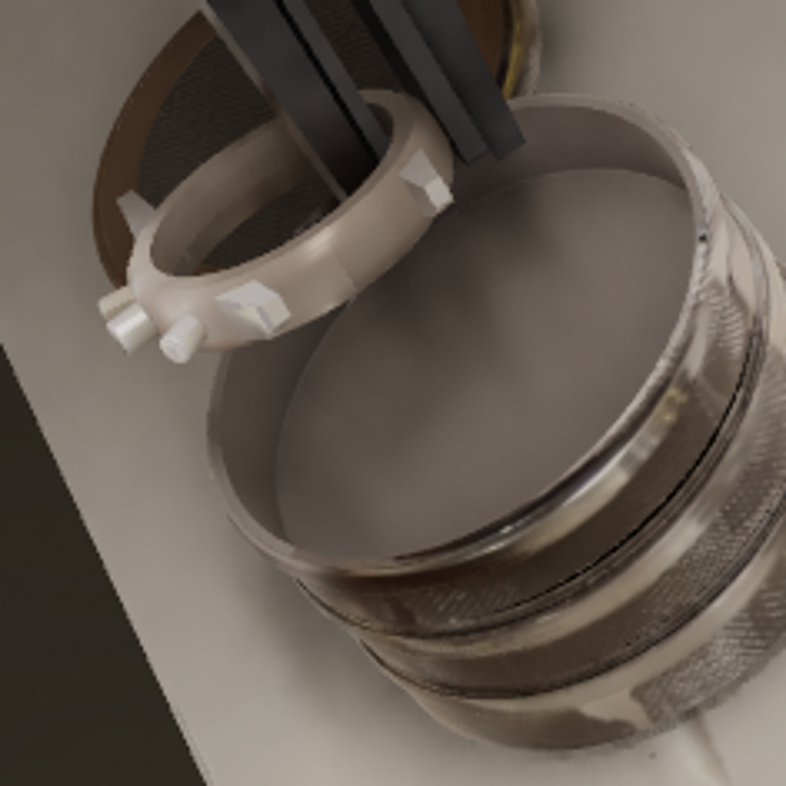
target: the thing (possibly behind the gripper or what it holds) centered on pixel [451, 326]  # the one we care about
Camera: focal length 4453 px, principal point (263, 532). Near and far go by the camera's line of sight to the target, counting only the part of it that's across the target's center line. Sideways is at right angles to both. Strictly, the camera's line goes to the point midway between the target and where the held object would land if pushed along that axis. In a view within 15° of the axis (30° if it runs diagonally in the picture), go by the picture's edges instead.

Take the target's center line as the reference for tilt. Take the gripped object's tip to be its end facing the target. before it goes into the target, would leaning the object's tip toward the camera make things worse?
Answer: yes
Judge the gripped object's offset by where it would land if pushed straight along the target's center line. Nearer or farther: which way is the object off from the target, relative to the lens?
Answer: Farther
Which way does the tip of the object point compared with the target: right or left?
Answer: Left
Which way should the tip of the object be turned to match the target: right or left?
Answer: Right
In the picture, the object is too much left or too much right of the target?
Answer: Too much left
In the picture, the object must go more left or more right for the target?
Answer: More right
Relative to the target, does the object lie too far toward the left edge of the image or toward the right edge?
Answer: It lies too far toward the left edge.
